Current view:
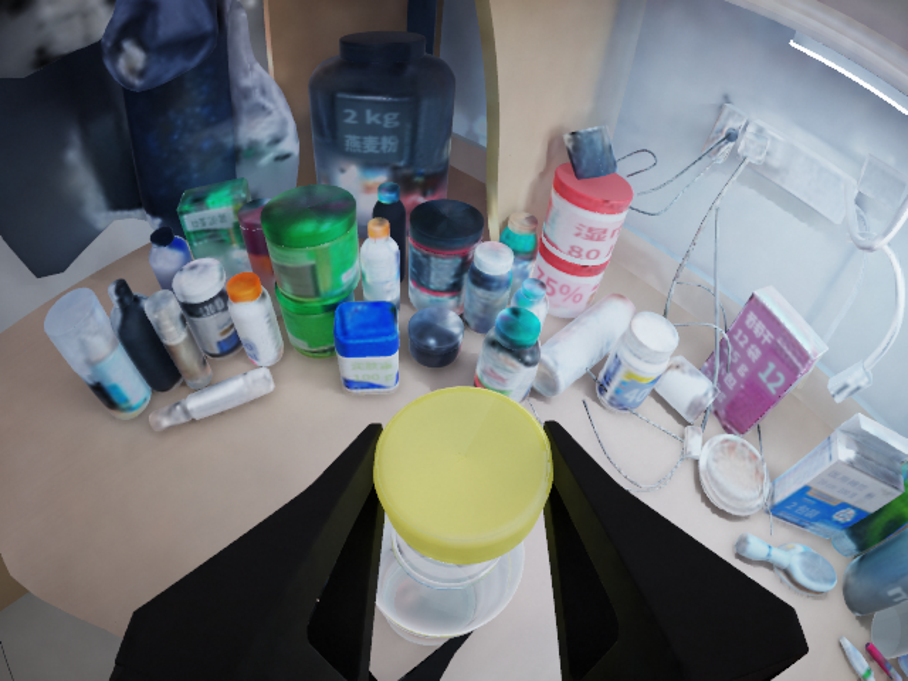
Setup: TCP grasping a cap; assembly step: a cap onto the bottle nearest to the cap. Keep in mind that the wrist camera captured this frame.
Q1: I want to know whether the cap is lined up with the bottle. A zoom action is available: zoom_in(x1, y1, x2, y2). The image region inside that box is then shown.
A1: zoom_in(300, 320, 600, 620)
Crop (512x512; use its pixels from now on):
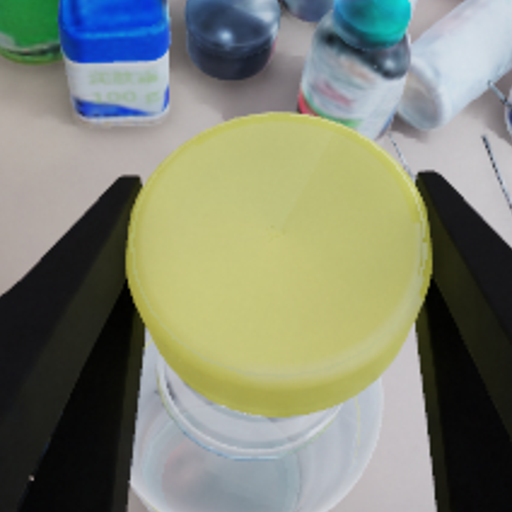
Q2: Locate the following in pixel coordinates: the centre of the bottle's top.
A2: (263, 327)
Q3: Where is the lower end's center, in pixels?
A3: (279, 285)
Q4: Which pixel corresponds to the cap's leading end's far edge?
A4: (306, 171)
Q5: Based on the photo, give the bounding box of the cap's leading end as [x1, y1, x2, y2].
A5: [143, 169, 415, 418]
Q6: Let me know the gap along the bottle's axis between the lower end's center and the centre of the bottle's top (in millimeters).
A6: 28 mm
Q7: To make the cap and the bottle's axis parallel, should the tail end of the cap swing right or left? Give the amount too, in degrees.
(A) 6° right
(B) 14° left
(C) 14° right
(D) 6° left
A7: A
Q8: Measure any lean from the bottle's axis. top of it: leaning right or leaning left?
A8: left
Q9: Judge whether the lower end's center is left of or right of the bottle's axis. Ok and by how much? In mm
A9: right, 1 mm
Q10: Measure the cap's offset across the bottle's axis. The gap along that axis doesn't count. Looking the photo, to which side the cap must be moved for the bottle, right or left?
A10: Left
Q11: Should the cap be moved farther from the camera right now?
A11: Yes
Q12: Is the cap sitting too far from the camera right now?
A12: No
